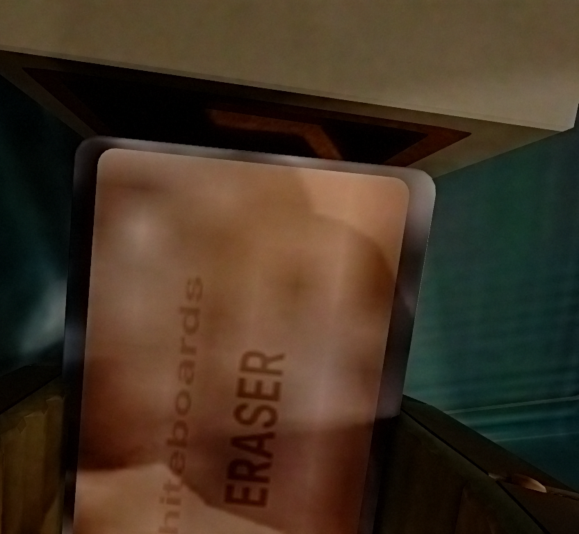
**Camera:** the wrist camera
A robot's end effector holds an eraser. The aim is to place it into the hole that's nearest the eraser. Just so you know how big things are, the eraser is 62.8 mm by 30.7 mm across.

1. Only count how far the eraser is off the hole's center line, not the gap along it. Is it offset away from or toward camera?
Toward

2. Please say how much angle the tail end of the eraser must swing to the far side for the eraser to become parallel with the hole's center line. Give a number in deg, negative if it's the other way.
-2

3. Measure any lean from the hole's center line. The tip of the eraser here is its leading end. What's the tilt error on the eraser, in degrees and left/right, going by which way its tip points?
3° left

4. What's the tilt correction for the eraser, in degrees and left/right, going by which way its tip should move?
3° right

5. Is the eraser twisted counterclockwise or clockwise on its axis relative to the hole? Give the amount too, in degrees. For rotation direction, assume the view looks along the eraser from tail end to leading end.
Clockwise, 1°

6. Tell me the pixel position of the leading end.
(251, 168)

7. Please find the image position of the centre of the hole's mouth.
(240, 139)

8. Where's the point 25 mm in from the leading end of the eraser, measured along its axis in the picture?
(238, 282)

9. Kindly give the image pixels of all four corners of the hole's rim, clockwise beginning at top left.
(58, 78), (432, 133), (356, 177), (123, 142)

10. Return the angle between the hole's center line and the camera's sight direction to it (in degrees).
72°

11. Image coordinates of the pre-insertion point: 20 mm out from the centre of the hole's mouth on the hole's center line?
(227, 224)

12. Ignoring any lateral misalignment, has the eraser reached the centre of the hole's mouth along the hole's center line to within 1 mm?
No

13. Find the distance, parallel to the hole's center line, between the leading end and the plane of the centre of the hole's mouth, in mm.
8 mm

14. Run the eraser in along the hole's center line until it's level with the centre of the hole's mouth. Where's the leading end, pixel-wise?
(257, 132)

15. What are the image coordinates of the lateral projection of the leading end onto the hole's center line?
(235, 172)

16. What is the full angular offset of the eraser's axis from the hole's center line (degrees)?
4°
